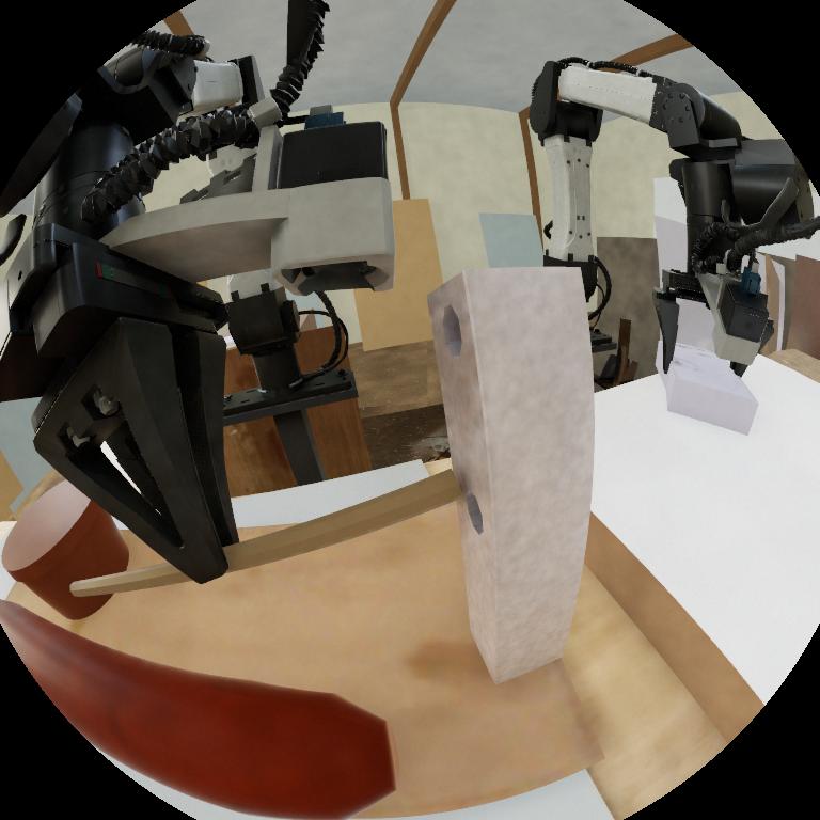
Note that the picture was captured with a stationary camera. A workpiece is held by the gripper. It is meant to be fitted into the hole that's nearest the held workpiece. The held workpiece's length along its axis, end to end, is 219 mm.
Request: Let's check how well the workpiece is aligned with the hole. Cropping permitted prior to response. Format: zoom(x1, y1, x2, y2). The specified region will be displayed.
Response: zoom(360, 380, 540, 560)
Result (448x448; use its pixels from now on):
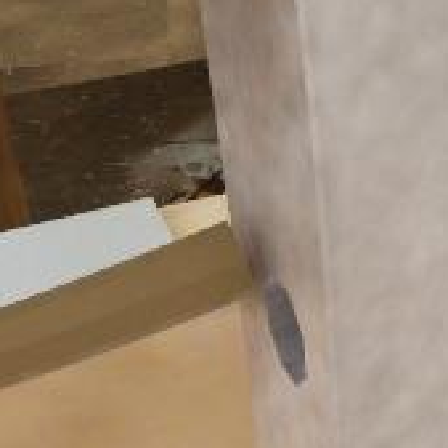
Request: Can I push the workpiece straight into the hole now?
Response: Not yet. Tilt the workpiece's back end 8° toward the top of the picture and 10° to the near side, pivoting on its leading end. Move the workpiece 9.4 mm toward the bottom of the picture and 3.3 mm to the near side. Then push it straight in.
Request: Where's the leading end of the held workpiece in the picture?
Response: (241, 256)
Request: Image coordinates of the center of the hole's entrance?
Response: (284, 331)
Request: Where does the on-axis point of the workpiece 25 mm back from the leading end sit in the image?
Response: (39, 334)
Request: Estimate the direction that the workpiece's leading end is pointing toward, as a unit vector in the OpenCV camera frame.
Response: [0.93, -0.37, 0.01]
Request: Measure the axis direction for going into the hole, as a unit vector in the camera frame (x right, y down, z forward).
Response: [0.97, -0.20, 0.14]
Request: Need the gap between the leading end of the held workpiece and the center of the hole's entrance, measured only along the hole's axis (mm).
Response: 1.9 mm
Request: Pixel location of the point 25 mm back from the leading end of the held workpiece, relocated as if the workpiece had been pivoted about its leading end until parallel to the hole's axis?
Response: (26, 306)
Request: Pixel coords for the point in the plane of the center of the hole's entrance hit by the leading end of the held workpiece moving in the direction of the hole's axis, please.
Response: (256, 252)
